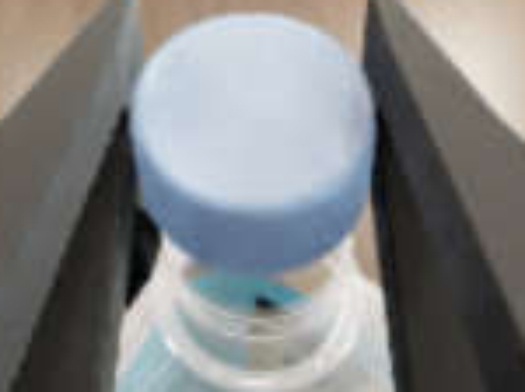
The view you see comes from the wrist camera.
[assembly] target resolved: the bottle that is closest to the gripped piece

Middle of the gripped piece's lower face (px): [252, 168]
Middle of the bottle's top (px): [254, 226]
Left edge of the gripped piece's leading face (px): [140, 167]
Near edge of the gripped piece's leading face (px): [254, 278]
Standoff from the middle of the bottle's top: 10.4 mm
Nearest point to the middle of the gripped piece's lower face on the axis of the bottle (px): [254, 183]
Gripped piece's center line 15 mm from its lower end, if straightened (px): [251, 96]
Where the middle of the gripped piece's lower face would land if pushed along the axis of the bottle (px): [253, 212]
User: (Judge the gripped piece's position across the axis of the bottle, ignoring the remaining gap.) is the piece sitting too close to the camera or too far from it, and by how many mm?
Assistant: too far from the camera, 2.3 mm
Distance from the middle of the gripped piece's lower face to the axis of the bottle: 2.3 mm
